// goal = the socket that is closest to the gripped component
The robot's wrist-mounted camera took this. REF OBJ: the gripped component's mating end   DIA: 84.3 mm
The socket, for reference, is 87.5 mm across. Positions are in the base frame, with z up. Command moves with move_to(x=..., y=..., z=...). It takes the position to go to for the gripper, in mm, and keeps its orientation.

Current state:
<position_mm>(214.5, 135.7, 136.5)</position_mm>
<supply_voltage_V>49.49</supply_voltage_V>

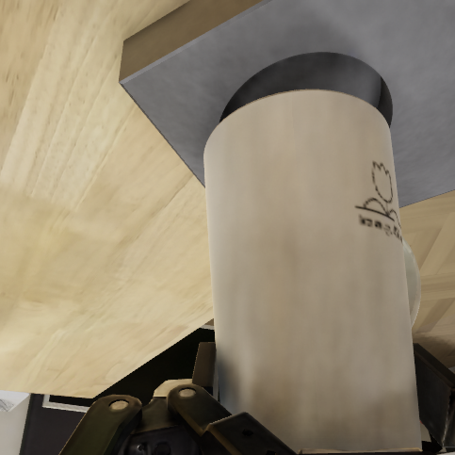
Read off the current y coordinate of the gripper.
135.7
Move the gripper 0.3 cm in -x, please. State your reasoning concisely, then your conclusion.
Now at (214.5, 135.7, 136.5)
Move by (-3.0, 0.0, 0.0)
x: 214.5 - 3.0 = 211.5
y: 135.7 + 0.0 = 135.7
z: 136.5 + 0.0 = 136.5
Answer: move_to(x=211.5, y=135.7, z=136.5)
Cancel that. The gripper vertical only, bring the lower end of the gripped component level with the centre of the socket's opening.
move_to(x=214.5, y=135.7, z=117.2)
